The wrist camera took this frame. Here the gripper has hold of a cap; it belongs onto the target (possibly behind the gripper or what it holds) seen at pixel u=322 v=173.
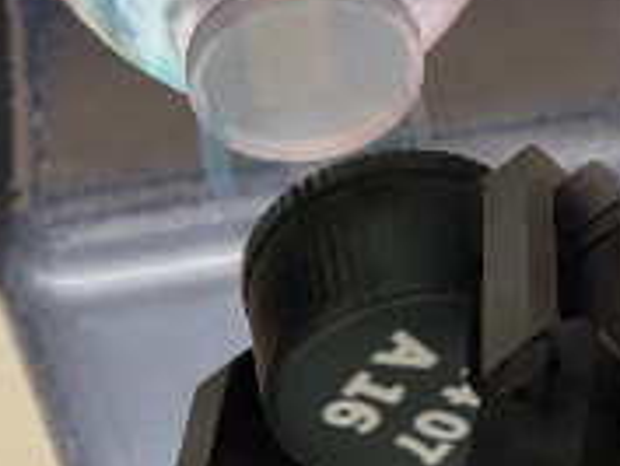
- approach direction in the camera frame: [-0.14, -0.79, 0.60]
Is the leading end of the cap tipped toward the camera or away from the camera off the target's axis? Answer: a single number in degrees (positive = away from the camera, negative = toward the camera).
6
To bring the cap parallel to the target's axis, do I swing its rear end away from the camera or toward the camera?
away
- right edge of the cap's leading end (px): [538, 232]
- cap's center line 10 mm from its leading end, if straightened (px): [404, 338]
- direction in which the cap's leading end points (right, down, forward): [-0.15, -0.72, 0.68]
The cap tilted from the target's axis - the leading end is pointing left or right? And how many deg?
1° left
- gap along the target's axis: 13.8 mm
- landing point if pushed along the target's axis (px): [370, 161]
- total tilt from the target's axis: 6°
